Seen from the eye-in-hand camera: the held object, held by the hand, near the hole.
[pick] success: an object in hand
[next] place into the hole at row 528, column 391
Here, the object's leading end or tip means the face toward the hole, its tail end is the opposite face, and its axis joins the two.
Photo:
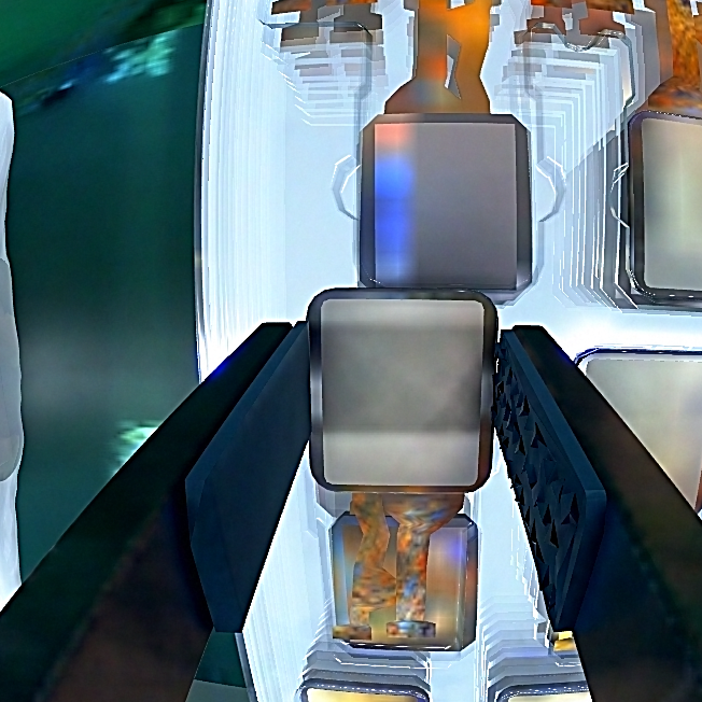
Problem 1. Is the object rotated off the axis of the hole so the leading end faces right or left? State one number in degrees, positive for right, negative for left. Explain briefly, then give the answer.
Leading end at [401, 392]
10 mm back along its center line: [400, 404]
If it were straight, that would be at [396, 405]
The difference has a component of 4.0 px right
At about 6.03 px/mm, that's 4.0 / 6.03 = 0.7 mm
Its tail end leans asin(0.7 / 10) = 4° that way, so its leading end points left
Answer: -4
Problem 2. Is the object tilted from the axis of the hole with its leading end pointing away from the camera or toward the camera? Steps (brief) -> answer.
Leading end at [401, 392]
10 mm back along its center line: [400, 404]
If it were straight, that would be at [396, 405]
The difference has a component of 1.9 px toward the camera
At about 5.85 px/mm, that's 1.9 / 5.85 = 0.3 mm
Its tail end leans asin(0.3 / 10) = 2° that way, so its leading end points away from the camera
Answer: away
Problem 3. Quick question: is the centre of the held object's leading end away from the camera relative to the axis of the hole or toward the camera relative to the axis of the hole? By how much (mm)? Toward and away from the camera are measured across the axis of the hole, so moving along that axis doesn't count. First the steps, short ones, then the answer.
Leading end at [401, 392], hole at [391, 528]
Gap along the axis ≈ 3.0 mm
Pushed straight in, it lands at [402, 389]
Its miss has a component of 137.3 px toward the camera
Scale that way ≈ 4.76 px/mm
Offset = 137.3 / 4.76 = 28.8 mm
Answer: toward, 28.8 mm
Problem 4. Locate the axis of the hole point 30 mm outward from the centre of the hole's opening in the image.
[372, 612]
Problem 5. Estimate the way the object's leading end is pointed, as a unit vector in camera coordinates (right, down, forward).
[-0.01, -0.18, 0.98]
